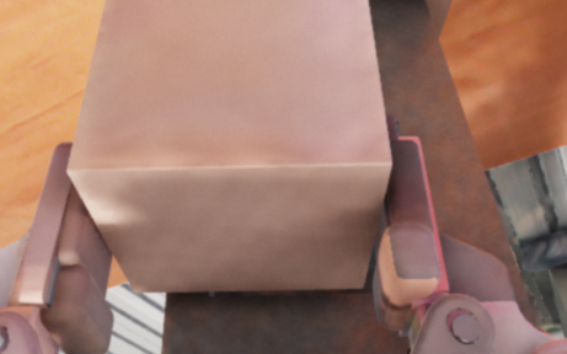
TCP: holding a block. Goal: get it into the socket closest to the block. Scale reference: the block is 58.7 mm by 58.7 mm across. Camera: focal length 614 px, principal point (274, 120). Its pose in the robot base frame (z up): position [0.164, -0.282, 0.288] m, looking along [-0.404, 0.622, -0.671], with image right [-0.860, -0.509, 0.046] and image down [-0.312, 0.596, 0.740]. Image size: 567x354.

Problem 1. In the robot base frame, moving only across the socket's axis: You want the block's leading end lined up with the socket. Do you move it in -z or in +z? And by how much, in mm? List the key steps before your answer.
Move right ≈ 19.0 mm, along [-0.87, -0.47, 0.13]
Move away from the camera ≈ 4.5 mm, along [-0.12, -0.06, -0.99]
z: 19.0 × 0.13 + 4.5 × -0.99 = -2.0 mm
=> 2.0 mm -z

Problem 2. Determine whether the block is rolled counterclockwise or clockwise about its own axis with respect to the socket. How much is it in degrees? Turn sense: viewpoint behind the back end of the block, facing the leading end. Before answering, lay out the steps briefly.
Across its leading end, its midline runs from (146, 193) to (353, 189)
Matched to the socket, that would run from (146, 196) to (353, 186)
So it's rolled about 2° clockwise
=> 2° clockwise

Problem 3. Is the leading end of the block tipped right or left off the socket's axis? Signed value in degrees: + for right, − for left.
3

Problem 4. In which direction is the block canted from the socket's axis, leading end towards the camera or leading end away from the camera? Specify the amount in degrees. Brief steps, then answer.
If it were straight, the block would be seen about 36° from end-on
It's seen about 30° from end-on
Its back end leans 36 - 30 = 6° towards the camera, so its leading end points away from the camera
=> 6° away

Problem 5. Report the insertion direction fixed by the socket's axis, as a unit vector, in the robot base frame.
[-0.47, 0.88, 0.00]

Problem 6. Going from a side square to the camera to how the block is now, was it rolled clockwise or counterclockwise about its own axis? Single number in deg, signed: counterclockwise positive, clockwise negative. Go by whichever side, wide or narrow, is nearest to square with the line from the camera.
-7

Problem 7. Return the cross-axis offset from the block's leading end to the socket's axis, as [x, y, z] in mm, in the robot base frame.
[-17.1, -9.2, -2.0]

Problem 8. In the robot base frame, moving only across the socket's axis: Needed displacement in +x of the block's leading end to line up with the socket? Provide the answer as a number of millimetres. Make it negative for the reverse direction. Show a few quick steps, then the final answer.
Move right ≈ 19.0 mm, along [-0.87, -0.47, 0.13]
Move away from the camera ≈ 4.5 mm, along [-0.12, -0.06, -0.99]
x: 19.0 × -0.87 + 4.5 × -0.12 = -17.1 mm
=> -17.1

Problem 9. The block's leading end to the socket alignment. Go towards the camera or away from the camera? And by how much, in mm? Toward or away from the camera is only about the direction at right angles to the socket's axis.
4.5 mm away

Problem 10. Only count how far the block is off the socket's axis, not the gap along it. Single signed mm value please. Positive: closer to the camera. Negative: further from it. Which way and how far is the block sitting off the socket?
4.5

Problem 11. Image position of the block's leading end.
(250, 191)

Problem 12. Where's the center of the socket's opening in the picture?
(315, 198)

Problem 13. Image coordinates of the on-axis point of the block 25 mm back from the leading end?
(244, 141)

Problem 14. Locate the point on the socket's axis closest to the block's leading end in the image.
(317, 185)

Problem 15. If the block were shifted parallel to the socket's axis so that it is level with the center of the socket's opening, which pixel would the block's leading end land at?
(249, 204)

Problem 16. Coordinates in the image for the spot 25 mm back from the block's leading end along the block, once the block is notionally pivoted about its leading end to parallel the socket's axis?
(251, 133)
